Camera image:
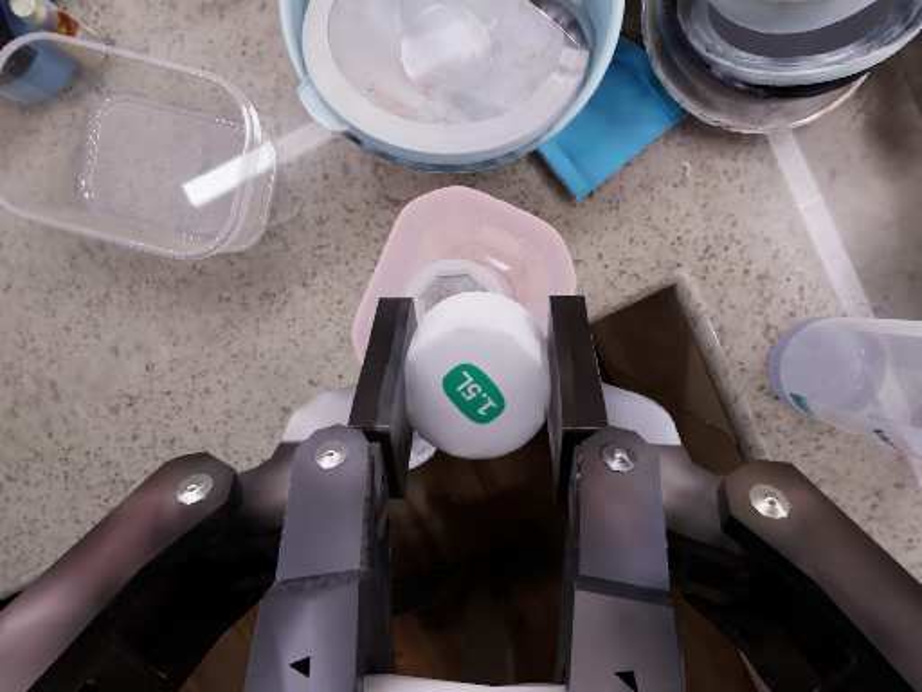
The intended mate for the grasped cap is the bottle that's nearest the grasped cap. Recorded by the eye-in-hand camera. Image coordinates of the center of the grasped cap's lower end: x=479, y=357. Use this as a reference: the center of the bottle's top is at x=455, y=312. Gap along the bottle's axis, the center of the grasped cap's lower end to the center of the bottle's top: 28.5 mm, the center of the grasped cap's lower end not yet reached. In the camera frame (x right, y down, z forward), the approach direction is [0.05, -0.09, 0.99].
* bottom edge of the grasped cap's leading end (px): x=479, y=419
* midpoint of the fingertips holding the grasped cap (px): x=482, y=327
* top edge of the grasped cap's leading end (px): x=478, y=289
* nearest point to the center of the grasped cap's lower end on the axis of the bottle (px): x=448, y=316
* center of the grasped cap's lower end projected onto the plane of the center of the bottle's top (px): x=480, y=345
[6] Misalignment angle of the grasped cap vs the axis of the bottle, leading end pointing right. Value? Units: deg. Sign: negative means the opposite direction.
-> +1
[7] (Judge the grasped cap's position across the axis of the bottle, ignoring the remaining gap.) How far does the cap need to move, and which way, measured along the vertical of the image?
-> 9.4 mm toward the top
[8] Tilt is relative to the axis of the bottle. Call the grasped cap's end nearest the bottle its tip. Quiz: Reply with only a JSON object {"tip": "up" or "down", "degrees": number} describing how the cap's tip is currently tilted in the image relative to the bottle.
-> {"tip": "up", "degrees": 13}
